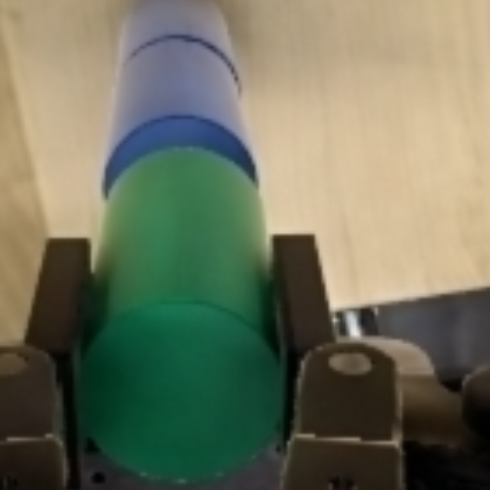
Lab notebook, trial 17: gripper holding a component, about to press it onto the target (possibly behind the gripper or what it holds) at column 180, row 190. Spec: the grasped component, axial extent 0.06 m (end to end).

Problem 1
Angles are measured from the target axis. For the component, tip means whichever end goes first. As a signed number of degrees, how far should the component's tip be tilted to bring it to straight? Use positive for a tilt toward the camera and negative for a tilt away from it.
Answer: -2°

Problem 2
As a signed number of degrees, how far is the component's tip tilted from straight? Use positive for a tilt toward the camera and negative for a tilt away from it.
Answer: +2°

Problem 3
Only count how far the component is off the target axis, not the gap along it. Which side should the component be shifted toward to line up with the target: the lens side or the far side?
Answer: the lens side

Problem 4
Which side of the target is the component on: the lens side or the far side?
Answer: the far side

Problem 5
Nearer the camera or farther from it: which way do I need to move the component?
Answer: Nearer the camera.

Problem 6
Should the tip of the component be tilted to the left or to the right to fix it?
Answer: The tip should be tilted to the left.
